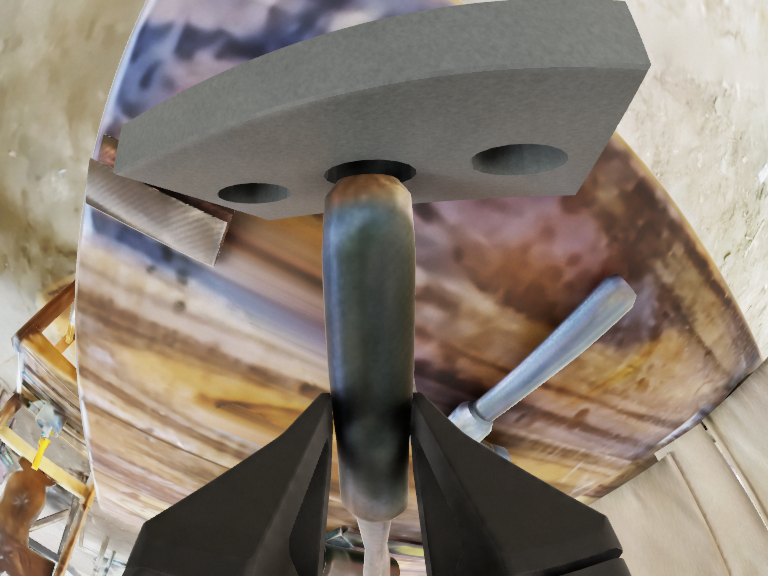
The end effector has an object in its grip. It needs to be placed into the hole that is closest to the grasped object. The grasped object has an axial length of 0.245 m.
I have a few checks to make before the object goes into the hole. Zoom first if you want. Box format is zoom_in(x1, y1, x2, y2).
zoom_in(170, 90, 570, 490)
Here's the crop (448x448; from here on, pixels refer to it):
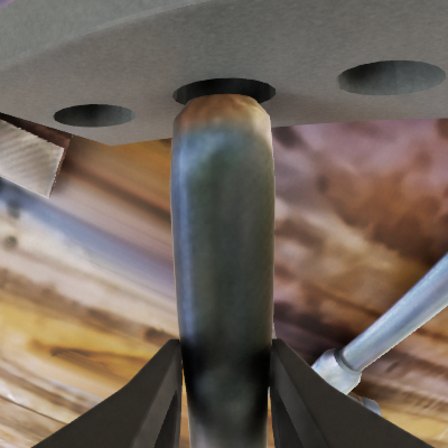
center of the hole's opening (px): x=223, y=94
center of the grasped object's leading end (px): x=220, y=102
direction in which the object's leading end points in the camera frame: [-0.02, -1.00, -0.02]
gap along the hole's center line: 1.0 mm
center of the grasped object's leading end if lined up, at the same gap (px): x=223, y=98
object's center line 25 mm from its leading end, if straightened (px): x=221, y=192
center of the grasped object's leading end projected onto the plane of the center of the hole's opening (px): x=220, y=98
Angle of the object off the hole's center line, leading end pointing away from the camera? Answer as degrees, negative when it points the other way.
-3
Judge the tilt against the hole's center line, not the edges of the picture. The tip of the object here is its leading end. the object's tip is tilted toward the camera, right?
yes
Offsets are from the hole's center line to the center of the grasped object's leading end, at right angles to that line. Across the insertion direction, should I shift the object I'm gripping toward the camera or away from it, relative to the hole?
I should shift it toward the camera.
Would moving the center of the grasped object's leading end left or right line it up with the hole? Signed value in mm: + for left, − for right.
-0.7
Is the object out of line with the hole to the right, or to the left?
left
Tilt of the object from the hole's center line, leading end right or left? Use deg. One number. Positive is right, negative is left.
0
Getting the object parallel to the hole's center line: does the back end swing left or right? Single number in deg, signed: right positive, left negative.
0
